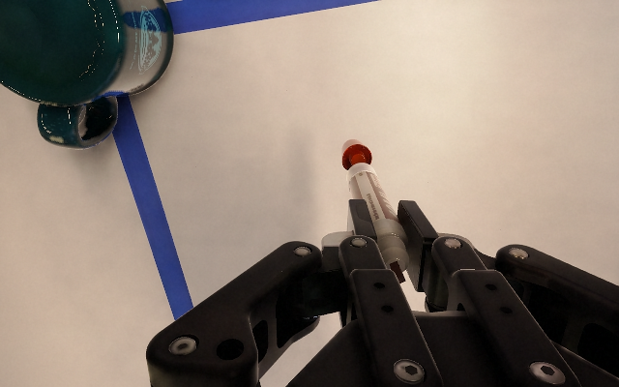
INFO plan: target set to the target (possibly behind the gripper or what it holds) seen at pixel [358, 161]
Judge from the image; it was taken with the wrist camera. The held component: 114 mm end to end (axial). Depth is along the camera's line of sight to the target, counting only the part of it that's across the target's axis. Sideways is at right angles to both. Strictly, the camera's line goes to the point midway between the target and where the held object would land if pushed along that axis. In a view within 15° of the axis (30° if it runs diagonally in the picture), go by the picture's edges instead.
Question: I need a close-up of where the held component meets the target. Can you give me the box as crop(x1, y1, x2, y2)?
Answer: crop(300, 130, 400, 230)
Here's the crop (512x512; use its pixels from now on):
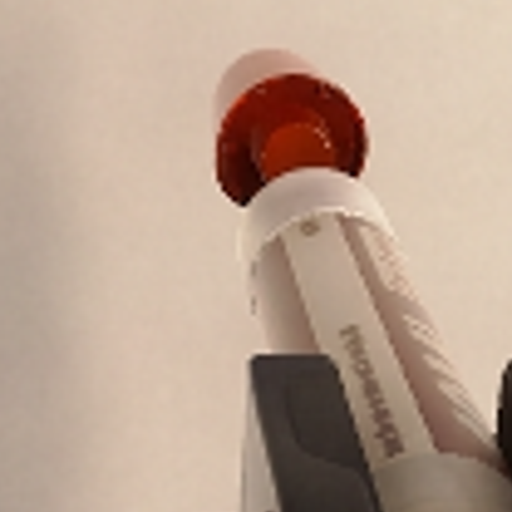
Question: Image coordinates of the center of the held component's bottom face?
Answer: (311, 239)
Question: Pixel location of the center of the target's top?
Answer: (298, 160)
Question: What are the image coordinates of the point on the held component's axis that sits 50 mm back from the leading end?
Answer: (373, 402)
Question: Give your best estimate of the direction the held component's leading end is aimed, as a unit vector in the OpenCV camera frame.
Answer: [0.00, -0.35, 0.94]
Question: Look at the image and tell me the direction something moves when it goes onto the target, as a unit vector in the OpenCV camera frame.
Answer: [-0.02, -0.34, 0.94]
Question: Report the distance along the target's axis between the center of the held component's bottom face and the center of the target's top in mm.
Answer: 1 mm
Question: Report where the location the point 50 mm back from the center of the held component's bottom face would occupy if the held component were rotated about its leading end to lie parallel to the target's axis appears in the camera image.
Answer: (386, 398)
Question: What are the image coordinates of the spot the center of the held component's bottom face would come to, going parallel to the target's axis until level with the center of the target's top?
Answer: (310, 235)
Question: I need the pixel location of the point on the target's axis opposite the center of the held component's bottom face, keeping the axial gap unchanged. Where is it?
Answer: (300, 164)
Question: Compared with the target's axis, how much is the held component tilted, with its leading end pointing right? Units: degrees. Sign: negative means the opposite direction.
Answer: 1.5
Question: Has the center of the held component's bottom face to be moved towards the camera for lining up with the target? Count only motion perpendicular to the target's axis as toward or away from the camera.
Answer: yes
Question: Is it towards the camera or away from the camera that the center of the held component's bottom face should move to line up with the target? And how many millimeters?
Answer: towards, 9 mm
